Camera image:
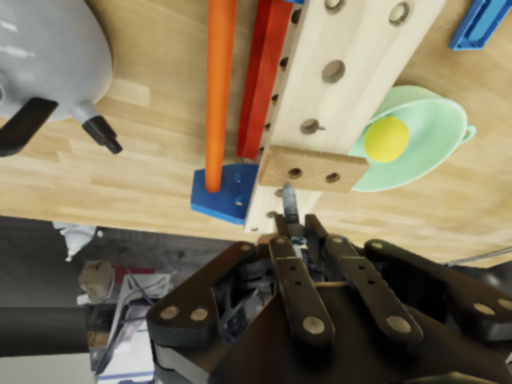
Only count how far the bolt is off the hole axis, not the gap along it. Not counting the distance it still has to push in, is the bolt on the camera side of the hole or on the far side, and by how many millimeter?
On the far side, 3.6 mm.

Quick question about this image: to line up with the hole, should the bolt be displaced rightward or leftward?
It should be displaced rightward.

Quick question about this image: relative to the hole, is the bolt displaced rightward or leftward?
It's displaced leftward.

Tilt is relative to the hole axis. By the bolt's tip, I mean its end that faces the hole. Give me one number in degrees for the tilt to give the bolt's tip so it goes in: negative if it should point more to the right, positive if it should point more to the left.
+3°
